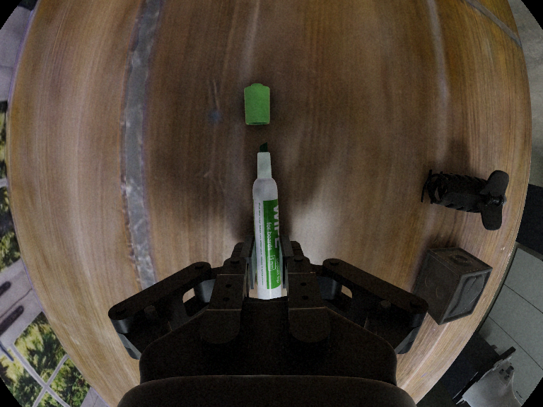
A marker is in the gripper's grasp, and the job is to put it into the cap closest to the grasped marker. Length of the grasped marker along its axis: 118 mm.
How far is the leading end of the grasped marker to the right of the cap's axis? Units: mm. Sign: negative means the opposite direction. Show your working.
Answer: Leading end at (264, 142), cap at (257, 123)
Gap along the axis ≈ 13.0 mm
Pushed straight in, it lands at (264, 122)
Its miss has a component of 6.4 px to the right
Scale that way ≈ 1.55 px/mm
Offset = 6.4 / 1.55 = 4.1 mm
Answer: 4.1
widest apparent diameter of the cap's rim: 20 px
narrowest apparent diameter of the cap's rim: 3 px
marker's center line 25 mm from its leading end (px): (266, 181)
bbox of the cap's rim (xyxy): [247, 121, 267, 124]
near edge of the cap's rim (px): (257, 122)
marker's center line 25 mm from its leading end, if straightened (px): (265, 180)
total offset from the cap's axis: 6.3 mm
